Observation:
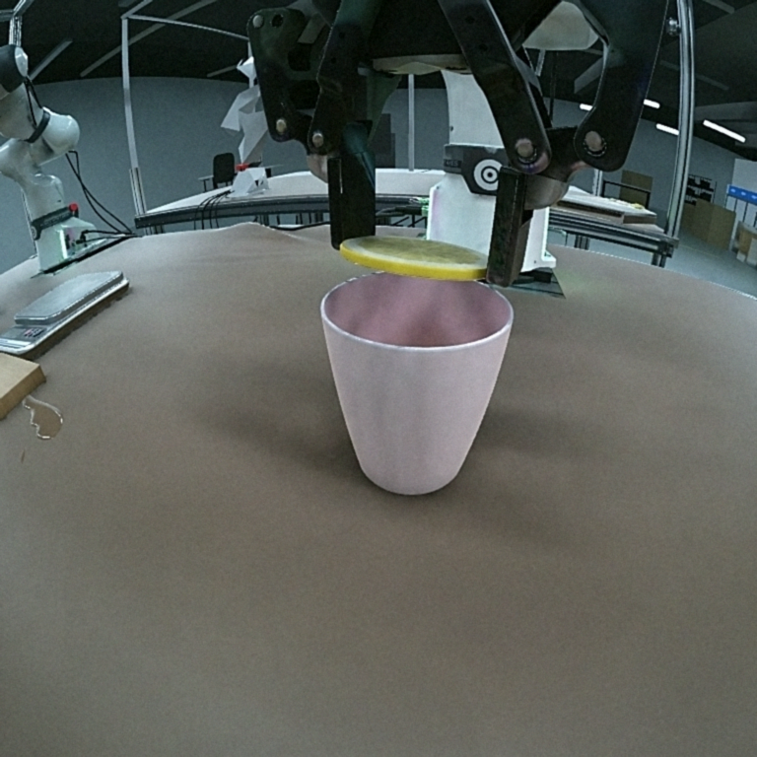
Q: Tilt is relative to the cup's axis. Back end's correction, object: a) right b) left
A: b
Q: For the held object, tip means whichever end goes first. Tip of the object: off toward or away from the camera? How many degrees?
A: Toward, 5.3°
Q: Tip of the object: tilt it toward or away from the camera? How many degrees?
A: Away, 5.3°
